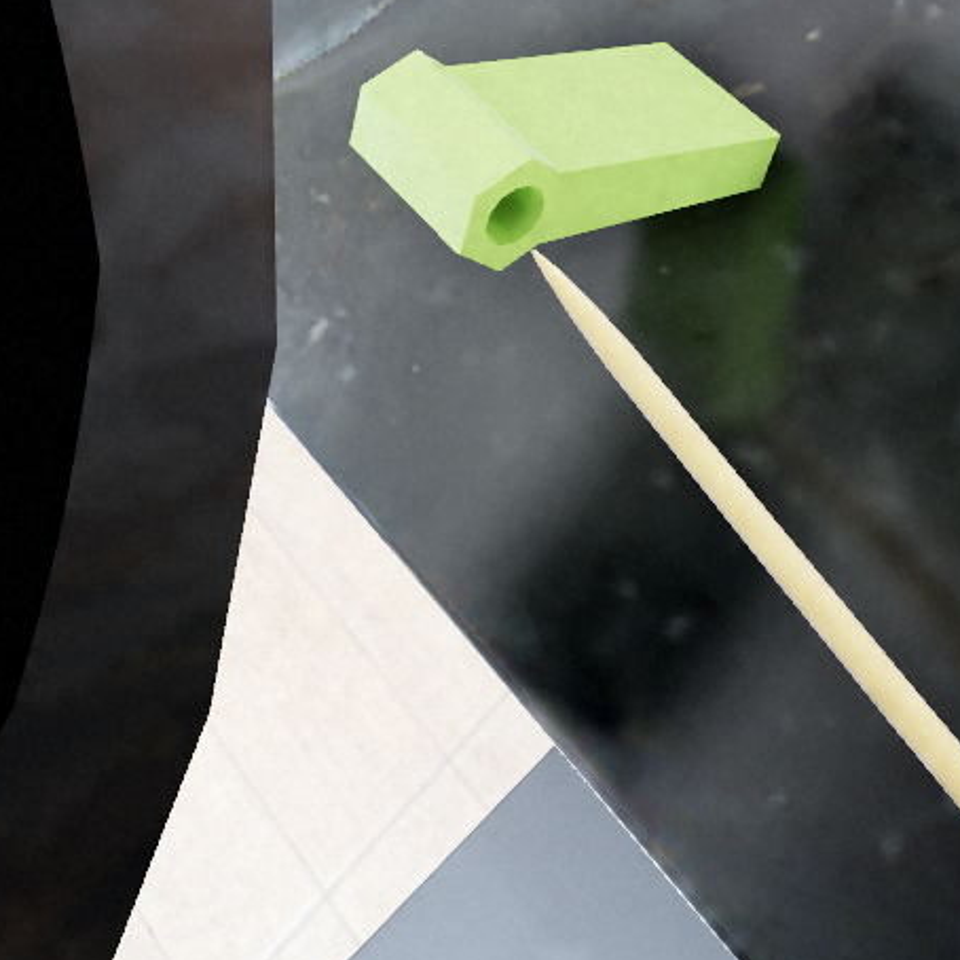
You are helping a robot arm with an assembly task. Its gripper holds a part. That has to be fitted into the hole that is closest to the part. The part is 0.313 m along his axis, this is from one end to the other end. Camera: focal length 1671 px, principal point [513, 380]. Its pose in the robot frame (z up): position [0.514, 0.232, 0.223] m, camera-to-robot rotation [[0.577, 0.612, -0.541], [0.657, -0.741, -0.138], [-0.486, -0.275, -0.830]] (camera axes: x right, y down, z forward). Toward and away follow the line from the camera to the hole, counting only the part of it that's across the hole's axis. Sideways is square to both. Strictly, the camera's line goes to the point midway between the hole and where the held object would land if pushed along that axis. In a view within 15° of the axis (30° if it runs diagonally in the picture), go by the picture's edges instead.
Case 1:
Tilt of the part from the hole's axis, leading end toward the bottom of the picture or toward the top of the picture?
up

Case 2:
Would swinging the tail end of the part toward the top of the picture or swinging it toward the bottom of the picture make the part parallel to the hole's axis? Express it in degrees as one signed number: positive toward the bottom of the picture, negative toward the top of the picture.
-4

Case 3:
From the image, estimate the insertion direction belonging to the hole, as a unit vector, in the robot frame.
[-1.00, 0.00, 0.00]

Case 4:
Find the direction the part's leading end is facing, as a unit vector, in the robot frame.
[-1.00, 0.07, -0.07]

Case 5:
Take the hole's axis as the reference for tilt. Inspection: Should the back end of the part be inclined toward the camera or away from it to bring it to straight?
The back end should be inclined 4° away from the camera.

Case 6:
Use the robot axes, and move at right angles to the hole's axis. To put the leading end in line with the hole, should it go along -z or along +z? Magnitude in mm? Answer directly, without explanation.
-z, 0.5 mm

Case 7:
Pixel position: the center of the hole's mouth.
[515, 216]

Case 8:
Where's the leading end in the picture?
[533, 251]

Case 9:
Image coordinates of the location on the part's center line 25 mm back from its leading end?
[635, 372]

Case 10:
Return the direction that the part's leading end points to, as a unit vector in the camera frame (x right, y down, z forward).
[-0.49, -0.64, 0.58]

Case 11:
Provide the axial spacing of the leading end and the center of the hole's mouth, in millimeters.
6.5 mm

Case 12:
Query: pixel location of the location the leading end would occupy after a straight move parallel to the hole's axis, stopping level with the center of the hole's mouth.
[505, 224]

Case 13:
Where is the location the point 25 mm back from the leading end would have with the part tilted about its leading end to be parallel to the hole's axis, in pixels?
[651, 366]
